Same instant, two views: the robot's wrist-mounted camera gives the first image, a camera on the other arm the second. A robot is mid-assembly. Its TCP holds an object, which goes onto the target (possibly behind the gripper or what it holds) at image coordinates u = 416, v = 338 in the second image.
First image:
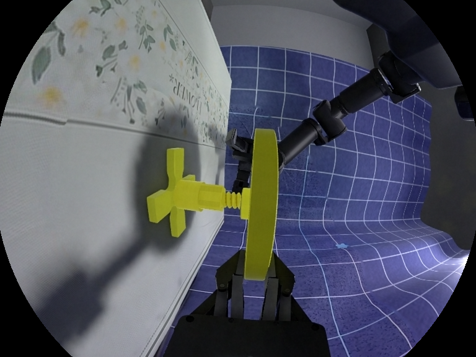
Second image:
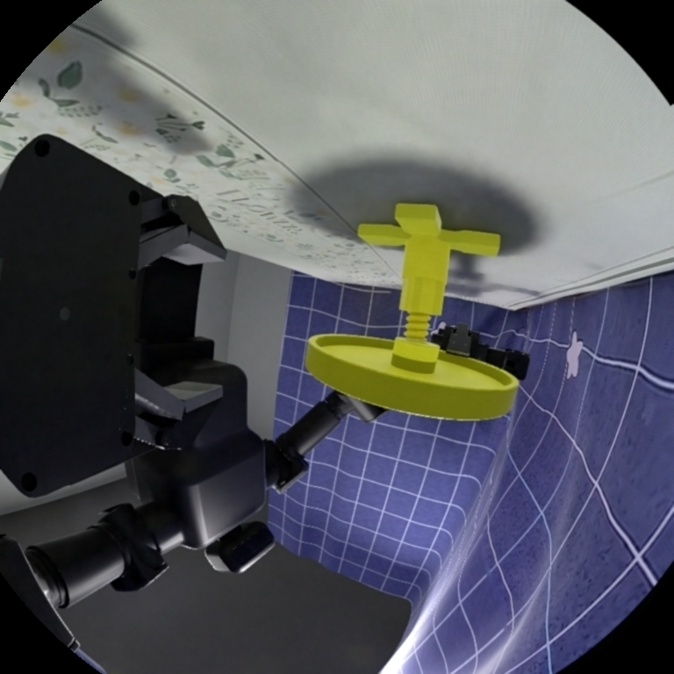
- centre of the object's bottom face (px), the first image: [242, 203]
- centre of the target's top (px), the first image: [240, 201]
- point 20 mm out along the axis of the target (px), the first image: [255, 203]
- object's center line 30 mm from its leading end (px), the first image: [264, 204]
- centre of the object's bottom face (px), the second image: [417, 341]
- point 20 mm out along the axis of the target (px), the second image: [412, 360]
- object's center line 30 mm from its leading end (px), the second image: [411, 373]
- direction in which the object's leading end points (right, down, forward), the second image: [0.16, -0.98, -0.13]
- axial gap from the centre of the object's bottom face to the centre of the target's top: 0.28 cm
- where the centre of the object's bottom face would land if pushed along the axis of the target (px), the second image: [418, 338]
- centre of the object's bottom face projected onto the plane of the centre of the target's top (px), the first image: [240, 203]
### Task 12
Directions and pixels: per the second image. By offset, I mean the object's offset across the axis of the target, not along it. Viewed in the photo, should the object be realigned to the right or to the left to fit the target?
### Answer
Left
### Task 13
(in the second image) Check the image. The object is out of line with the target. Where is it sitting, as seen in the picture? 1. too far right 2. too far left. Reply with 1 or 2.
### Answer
1
